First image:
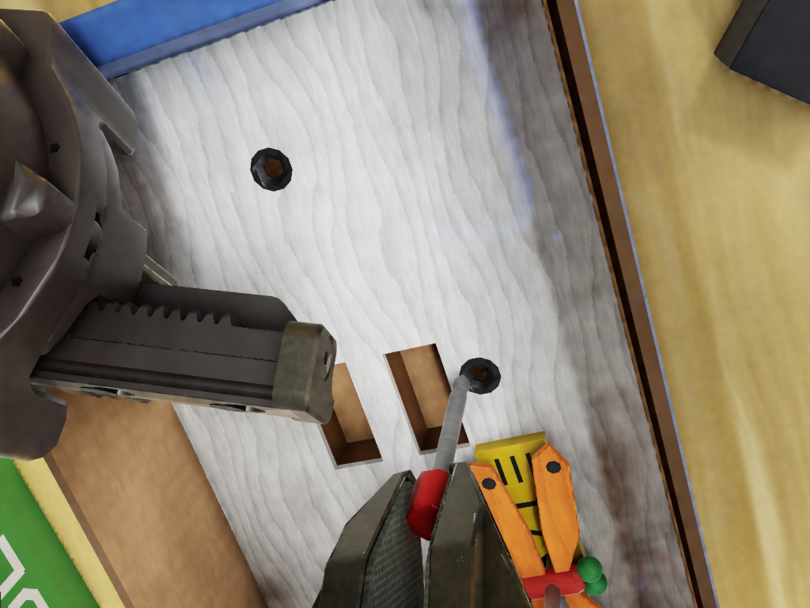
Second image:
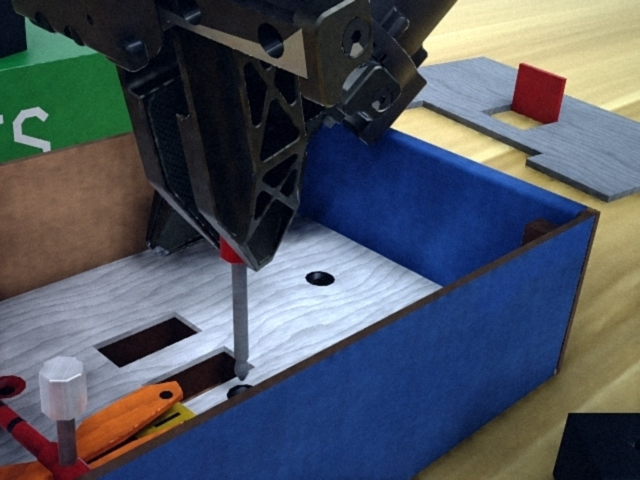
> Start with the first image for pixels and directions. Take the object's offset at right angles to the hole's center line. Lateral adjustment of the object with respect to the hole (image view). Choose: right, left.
Right
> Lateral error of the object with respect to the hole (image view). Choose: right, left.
Left
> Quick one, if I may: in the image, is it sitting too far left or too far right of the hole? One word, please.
left
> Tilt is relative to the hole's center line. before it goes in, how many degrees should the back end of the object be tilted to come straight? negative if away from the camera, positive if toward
+4°
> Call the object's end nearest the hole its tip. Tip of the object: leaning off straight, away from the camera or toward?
Toward
